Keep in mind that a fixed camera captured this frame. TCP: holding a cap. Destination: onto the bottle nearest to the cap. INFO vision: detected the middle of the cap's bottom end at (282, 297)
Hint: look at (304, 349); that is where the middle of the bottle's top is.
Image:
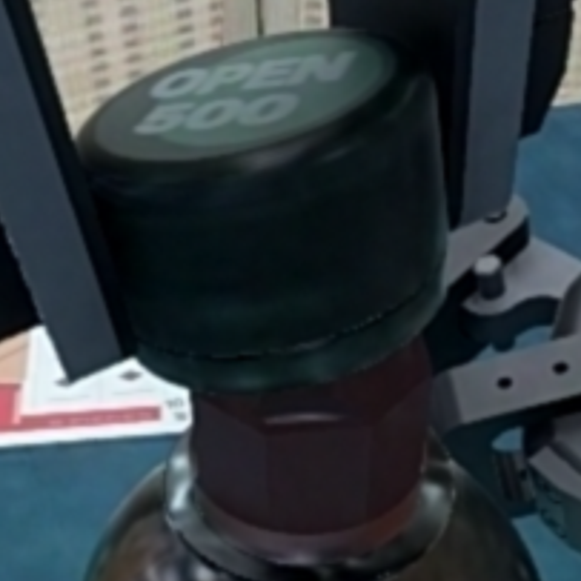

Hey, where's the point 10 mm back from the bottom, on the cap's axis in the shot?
(261, 196)
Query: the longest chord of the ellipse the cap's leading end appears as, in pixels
330
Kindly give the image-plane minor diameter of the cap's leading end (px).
167
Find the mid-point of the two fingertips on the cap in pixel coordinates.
(239, 187)
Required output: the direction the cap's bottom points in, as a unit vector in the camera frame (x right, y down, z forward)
[0.23, 0.74, 0.63]
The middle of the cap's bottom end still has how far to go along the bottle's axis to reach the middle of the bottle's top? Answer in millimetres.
7.0 mm
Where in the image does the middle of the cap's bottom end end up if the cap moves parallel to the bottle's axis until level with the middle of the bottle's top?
(284, 357)
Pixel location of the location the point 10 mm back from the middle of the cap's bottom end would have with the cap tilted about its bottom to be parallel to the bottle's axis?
(279, 200)
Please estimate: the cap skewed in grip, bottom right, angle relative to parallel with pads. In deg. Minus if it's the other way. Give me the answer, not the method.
-0.2
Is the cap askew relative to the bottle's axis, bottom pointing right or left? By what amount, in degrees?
8.8° right
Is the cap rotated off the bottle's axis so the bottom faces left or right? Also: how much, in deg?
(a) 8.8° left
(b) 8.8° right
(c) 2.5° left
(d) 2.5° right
b
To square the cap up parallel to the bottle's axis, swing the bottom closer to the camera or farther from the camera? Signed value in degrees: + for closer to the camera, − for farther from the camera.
-5.8
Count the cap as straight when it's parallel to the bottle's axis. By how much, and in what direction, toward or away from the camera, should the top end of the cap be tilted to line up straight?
5.8° toward the camera
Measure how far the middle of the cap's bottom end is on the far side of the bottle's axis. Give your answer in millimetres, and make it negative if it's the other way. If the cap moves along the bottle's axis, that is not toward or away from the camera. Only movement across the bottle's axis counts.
-1.0
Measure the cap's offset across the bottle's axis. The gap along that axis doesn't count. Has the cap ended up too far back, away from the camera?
No
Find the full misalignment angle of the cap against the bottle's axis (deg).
10.6
